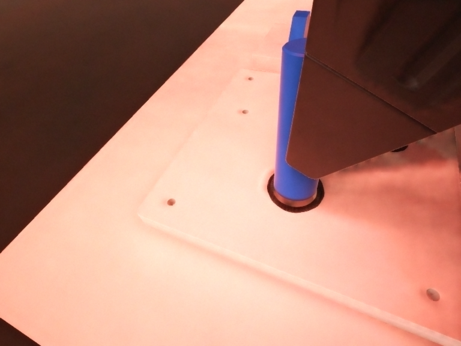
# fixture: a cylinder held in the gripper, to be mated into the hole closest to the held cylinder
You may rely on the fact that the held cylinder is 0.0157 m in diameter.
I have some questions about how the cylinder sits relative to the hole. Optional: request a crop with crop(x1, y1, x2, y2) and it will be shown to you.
crop(250, 150, 350, 250)
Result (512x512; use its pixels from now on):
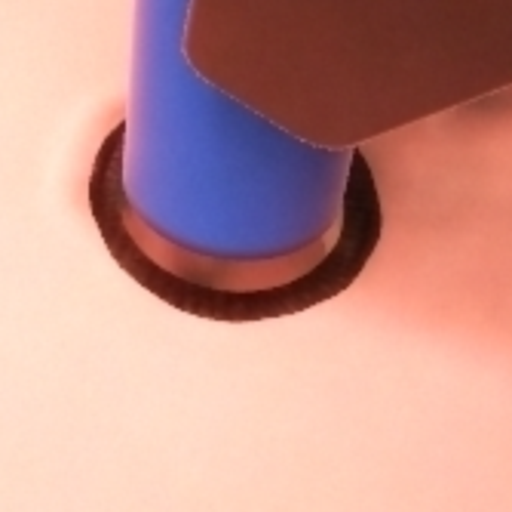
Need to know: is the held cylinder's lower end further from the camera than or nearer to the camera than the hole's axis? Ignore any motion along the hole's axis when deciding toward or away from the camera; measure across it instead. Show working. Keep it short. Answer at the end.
Lower end at (230, 185), hole at (229, 194)
Gap along the axis ≈ 3.9 mm
Pushed straight in, it lands at (224, 215)
Its miss has a component of 21.2 px nearer to the camera
Scale that way ≈ 10.78 px/mm
Offset = 21.2 / 10.78 = 2.0 mm
Answer: nearer
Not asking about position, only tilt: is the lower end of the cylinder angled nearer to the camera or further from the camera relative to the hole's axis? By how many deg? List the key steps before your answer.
Lower end at (230, 185)
10 mm back along its center line: (244, 81)
If it were straight, that would be at (246, 100)
The difference has a component of 20.6 px further from the camera
At about 11.35 px/mm, that's 20.6 / 11.35 = 1.8 mm
Its back end leans asin(1.8 / 10) = 10° that way, so its lower end points nearer to the camera
Answer: 10° nearer
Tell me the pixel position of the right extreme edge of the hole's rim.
(345, 216)
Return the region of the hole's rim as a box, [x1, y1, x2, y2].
[116, 107, 344, 291]
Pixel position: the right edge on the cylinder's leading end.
(341, 204)
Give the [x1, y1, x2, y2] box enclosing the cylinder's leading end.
[123, 115, 341, 265]
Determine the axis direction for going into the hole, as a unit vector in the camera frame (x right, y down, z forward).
[0.09, 0.61, 0.78]
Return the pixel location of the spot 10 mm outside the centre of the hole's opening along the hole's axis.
(244, 114)
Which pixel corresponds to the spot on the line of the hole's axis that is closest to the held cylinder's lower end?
(234, 164)
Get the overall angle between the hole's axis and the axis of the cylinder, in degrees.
11
